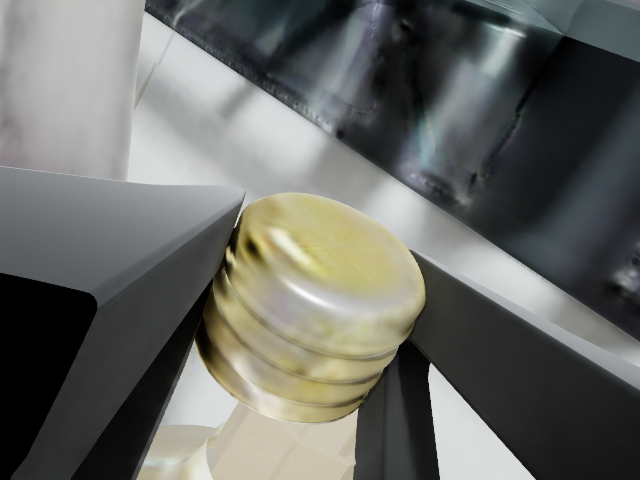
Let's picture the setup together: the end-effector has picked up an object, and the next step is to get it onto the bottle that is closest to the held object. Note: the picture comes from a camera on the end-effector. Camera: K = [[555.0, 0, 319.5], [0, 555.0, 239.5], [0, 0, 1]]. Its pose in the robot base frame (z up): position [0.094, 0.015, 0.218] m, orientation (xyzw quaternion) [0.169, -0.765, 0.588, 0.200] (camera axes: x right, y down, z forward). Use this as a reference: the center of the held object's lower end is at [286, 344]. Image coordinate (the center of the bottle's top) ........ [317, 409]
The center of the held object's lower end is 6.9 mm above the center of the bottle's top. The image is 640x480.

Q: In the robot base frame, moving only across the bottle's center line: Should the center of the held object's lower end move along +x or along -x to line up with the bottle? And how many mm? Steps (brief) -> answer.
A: Move right ≈ 8.7 mm, along [-0.98, 0.22, 0.00]
Move to the far side ≈ 2.7 mm, along [-0.22, -0.98, 0.00]
x: 8.7 × -0.98 + 2.7 × -0.22 = -9.1 mm
Answer: -x, 9.1 mm
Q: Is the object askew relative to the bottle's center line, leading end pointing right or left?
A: right
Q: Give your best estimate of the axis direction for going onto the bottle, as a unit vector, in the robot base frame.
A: [0.00, 0.00, -1.00]
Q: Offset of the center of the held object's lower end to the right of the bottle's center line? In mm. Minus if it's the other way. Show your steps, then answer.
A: Leading end at [286, 344], bottle at [317, 409]
Gap along the axis ≈ 6.9 mm
Pushed straight on, it lands at [262, 382]
Its miss has a component of 60.5 px left
Scale that way ≈ 6.98 px/mm
Offset = 60.5 / 6.98 = 8.7 mm
Answer: -8.7
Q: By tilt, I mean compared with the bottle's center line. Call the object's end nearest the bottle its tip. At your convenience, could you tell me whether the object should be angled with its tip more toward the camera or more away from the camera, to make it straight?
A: Toward
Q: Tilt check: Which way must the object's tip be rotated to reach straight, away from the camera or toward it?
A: The tip must be rotated 17° toward the camera.
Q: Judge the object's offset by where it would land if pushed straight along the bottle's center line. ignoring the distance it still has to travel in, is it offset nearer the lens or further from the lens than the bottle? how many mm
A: nearer the lens, 2.7 mm
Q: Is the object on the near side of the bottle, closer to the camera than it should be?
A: Yes
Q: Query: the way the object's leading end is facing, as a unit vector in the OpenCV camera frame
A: [-0.38, 0.78, 0.50]
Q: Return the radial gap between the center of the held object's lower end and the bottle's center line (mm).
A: 9.1 mm
